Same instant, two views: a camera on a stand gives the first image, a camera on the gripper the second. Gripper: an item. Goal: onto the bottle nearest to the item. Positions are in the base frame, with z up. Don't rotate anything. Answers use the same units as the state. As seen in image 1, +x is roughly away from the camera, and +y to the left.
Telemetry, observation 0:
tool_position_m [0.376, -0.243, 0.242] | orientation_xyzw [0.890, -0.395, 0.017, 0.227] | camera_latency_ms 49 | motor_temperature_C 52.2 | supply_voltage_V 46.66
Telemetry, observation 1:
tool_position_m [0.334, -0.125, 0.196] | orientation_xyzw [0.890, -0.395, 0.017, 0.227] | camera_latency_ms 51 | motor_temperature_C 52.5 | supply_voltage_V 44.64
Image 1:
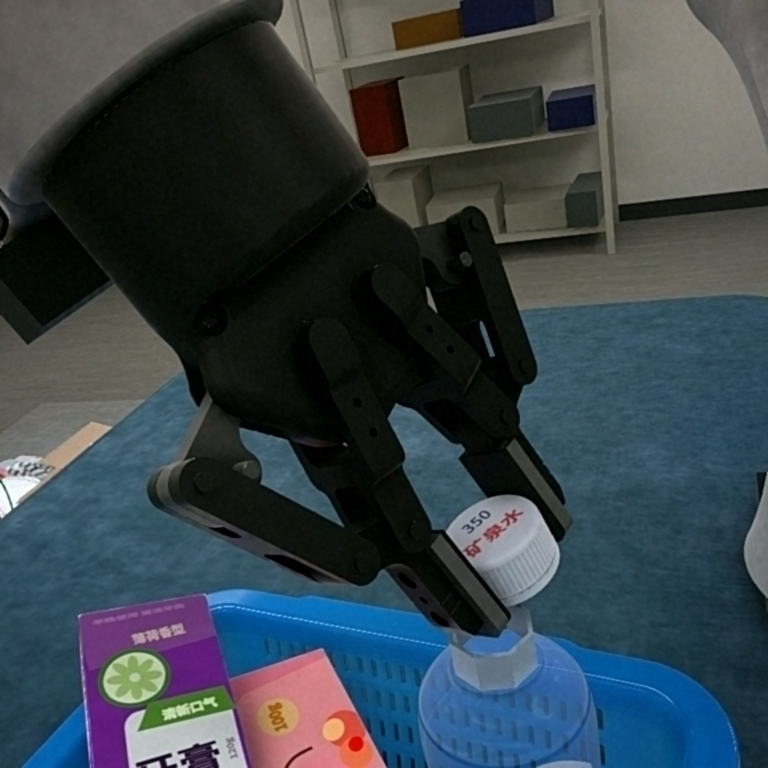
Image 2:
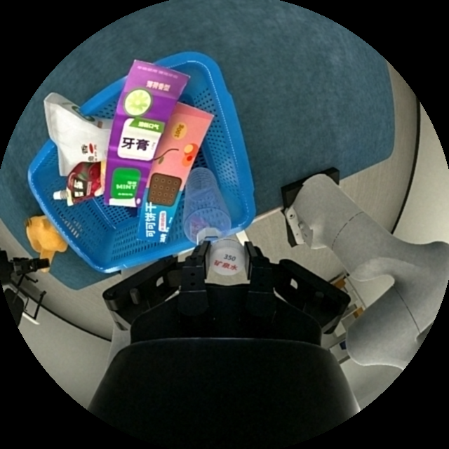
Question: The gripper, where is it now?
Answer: [0.334, -0.125, 0.196]

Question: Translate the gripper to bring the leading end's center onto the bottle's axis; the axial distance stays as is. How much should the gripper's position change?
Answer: [-0.011, 0.010, 0.000]
